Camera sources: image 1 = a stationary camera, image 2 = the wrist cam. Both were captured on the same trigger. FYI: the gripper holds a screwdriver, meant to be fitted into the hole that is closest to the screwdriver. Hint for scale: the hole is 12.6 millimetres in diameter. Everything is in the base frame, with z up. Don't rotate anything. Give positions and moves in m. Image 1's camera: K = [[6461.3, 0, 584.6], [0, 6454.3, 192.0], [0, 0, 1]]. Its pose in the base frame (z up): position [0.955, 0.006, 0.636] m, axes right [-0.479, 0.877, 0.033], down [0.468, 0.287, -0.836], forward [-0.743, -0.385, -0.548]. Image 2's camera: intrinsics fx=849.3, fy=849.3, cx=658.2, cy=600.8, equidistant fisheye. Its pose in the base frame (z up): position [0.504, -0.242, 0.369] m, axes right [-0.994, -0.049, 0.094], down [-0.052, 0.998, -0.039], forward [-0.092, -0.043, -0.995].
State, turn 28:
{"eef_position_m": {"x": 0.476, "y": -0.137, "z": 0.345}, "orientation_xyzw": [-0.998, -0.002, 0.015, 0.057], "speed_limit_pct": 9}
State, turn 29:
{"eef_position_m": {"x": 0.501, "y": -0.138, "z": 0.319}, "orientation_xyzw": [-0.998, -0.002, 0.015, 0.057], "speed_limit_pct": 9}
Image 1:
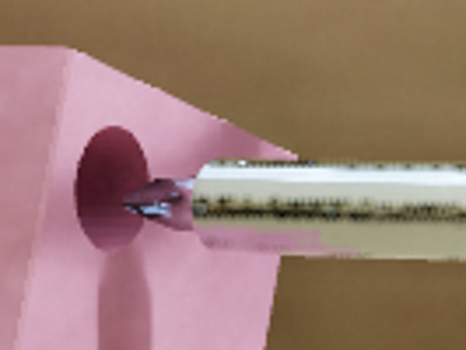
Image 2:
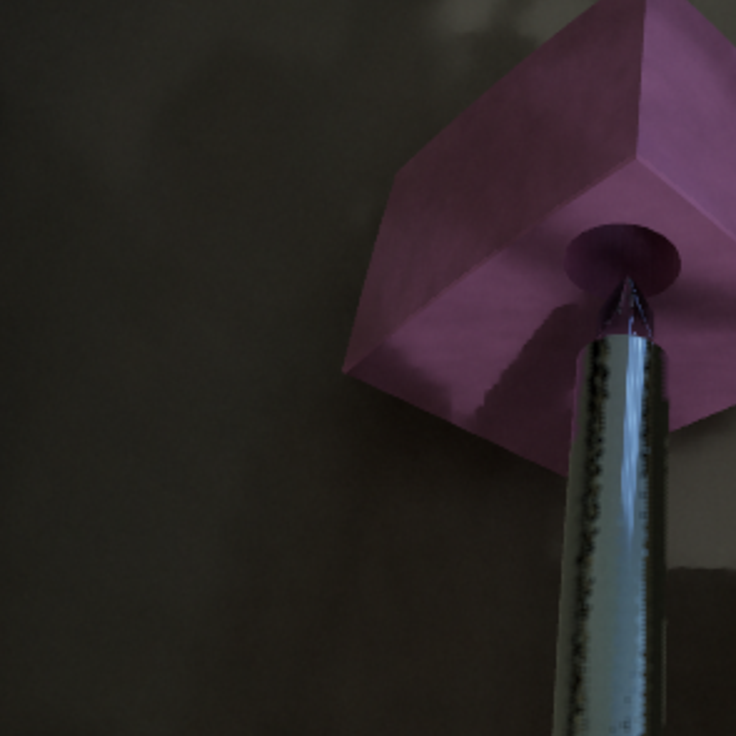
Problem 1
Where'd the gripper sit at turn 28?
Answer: {"x": 0.476, "y": -0.137, "z": 0.345}
